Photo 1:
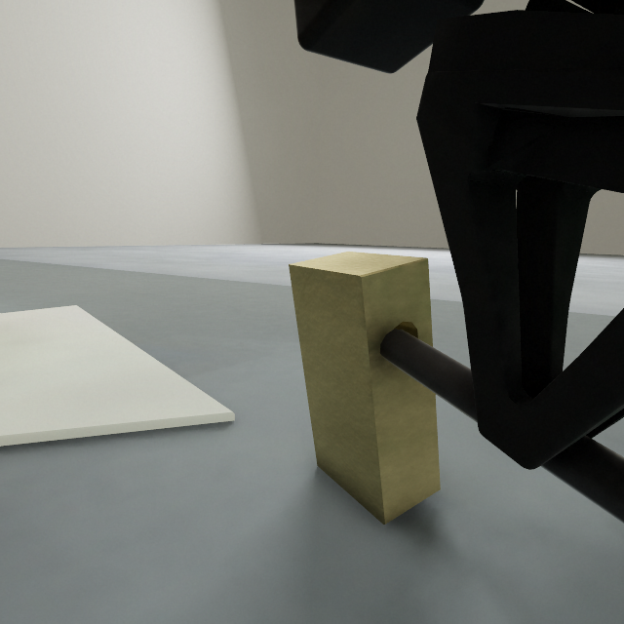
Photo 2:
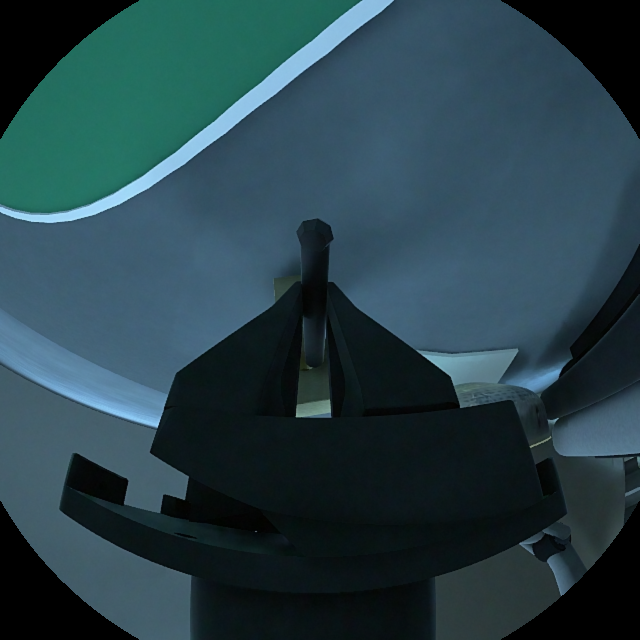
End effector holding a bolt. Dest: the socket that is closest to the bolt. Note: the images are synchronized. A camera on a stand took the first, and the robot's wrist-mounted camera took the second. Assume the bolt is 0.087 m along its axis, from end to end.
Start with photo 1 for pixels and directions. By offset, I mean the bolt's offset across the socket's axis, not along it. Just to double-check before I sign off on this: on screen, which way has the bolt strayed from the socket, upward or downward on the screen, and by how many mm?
Downward, 2.4 mm
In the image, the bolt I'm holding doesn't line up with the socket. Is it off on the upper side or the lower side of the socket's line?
lower
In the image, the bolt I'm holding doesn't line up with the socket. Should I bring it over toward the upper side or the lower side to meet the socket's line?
upper
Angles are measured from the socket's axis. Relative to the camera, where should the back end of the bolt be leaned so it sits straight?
Toward the camera
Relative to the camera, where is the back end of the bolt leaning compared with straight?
Away from the camera
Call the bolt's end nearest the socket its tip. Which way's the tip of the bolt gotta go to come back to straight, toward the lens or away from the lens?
Away
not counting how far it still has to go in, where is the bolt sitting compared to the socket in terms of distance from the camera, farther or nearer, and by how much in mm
nearer, 5.6 mm
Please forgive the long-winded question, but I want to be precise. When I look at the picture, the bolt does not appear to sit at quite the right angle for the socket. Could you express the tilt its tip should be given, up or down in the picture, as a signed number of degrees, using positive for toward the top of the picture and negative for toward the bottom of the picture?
-10°
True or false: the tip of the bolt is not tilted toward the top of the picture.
False
